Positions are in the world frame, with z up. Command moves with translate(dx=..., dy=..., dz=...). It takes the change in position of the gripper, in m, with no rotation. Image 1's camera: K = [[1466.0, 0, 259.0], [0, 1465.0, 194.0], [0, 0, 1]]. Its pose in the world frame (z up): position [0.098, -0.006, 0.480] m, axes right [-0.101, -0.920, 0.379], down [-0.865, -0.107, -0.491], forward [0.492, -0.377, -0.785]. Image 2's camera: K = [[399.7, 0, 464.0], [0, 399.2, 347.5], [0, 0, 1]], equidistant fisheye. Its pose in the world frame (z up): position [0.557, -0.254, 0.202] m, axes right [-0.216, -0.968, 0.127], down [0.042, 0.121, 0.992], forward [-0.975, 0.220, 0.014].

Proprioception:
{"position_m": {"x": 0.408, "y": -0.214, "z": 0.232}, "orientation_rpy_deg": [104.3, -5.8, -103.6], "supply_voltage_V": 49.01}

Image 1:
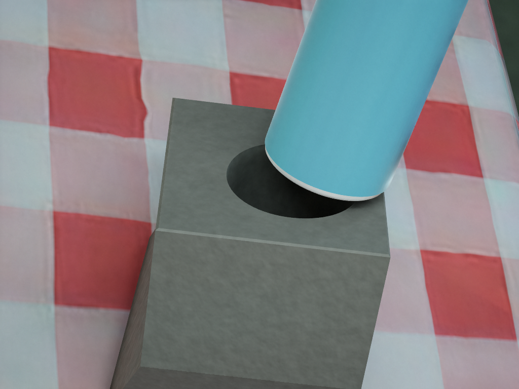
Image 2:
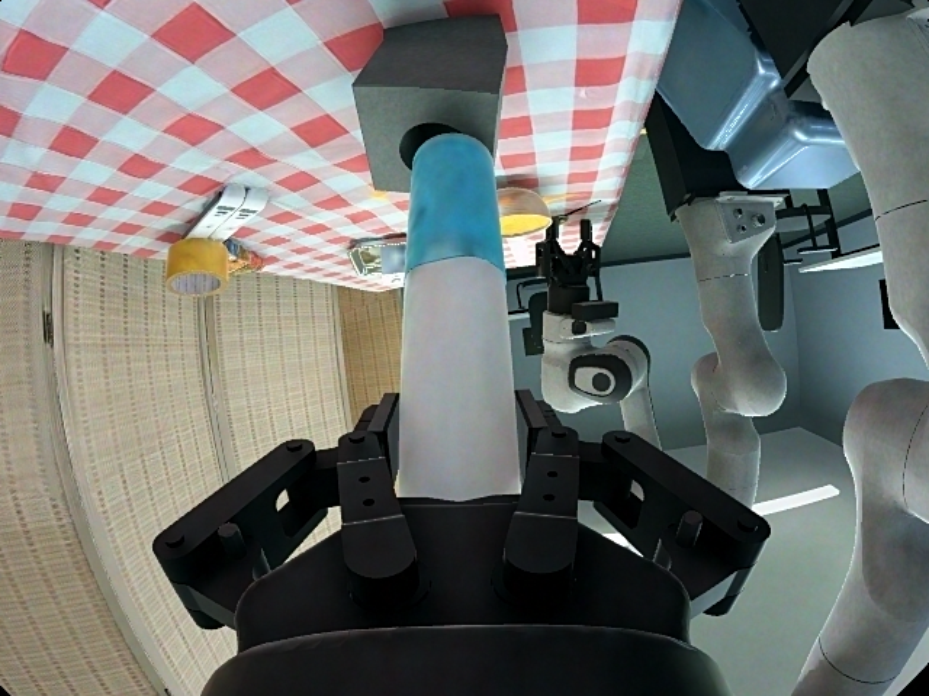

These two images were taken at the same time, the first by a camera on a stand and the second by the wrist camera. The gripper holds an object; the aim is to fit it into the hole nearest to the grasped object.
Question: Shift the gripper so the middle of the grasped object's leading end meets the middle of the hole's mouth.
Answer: translate(dx=-0.001, dy=0.009, dz=-0.008)
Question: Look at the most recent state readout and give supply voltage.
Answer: 49.01 V
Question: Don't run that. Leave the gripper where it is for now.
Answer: translate(dx=0.000, dy=0.000, dz=0.000)
